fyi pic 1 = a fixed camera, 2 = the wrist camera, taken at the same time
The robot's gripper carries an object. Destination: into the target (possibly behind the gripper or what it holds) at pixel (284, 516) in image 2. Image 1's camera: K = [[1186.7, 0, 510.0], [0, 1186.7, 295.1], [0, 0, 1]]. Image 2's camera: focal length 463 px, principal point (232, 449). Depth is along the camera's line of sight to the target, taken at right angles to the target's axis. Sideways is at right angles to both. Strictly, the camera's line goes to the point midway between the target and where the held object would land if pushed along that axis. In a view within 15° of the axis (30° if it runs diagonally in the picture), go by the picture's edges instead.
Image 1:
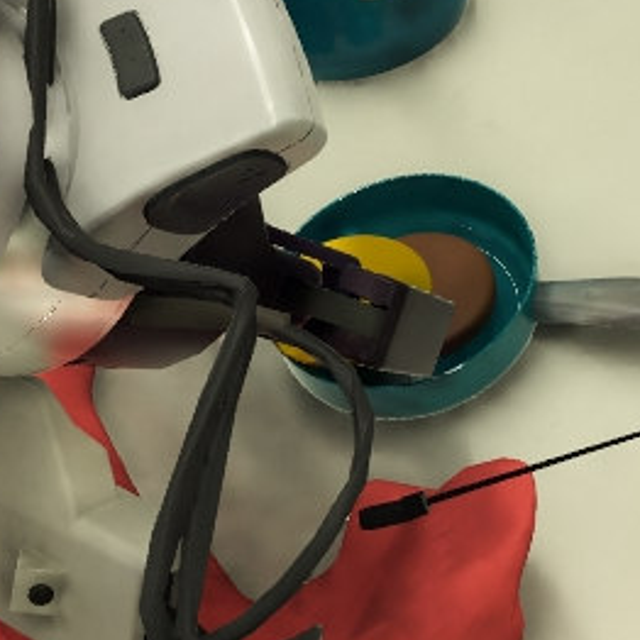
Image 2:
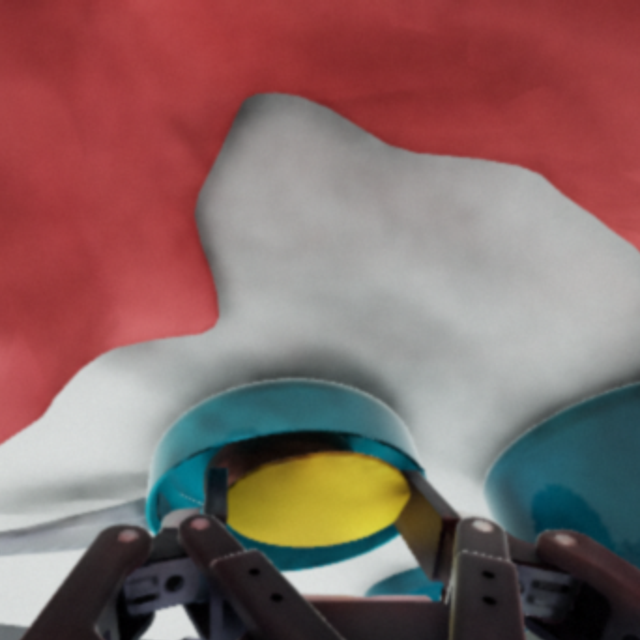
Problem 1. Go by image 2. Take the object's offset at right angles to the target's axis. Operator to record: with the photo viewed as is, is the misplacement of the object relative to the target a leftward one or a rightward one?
Rightward
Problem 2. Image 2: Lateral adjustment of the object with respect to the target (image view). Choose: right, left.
Left
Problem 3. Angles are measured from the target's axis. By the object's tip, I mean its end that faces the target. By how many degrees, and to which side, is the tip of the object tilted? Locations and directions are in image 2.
2° to the right
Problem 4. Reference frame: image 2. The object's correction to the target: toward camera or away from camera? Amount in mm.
Away from camera, 22 mm.
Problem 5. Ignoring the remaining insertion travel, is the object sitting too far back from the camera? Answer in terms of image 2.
No.
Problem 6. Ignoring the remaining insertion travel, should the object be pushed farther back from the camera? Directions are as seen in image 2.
Yes.
